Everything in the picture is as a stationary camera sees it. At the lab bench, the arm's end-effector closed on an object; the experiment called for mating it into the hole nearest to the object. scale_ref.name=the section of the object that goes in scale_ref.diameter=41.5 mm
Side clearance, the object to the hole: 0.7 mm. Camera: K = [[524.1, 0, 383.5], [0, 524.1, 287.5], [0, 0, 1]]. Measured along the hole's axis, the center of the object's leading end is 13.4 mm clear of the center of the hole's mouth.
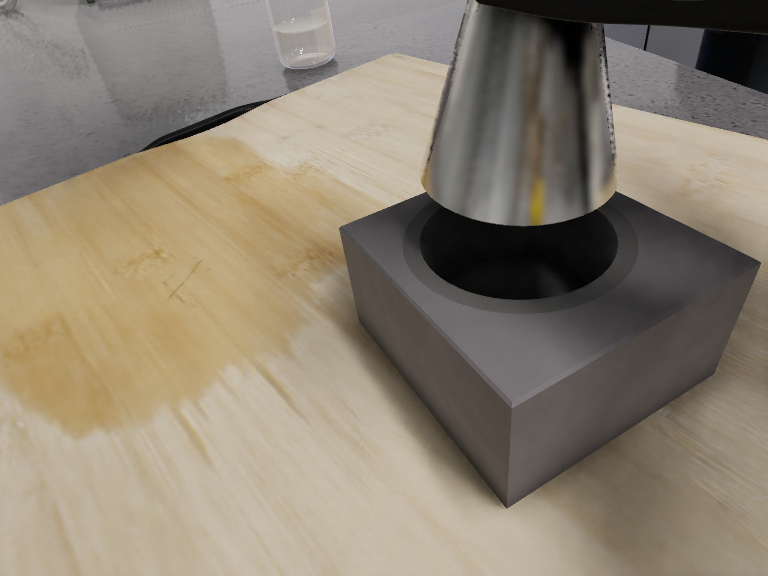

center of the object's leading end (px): (515, 170)
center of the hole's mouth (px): (514, 236)
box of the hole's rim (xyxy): [419, 187, 617, 299]
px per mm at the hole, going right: 4.6
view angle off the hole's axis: 54.8 deg
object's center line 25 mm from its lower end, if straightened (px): (520, 49)
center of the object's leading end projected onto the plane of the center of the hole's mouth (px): (513, 222)

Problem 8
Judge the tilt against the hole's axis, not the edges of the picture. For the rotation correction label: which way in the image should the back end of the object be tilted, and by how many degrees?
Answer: Left, 2.8°

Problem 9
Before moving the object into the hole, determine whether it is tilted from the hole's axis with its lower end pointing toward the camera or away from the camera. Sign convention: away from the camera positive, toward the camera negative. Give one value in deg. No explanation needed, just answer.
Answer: 1.2

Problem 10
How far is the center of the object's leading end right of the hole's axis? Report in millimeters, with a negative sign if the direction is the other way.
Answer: -0.4

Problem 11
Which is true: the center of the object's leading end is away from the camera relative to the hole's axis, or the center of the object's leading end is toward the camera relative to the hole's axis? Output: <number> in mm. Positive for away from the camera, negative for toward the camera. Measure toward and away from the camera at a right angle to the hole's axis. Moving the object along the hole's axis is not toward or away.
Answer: 5.5

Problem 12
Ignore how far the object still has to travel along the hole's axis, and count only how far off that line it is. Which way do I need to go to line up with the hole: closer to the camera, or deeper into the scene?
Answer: Closer to the camera.
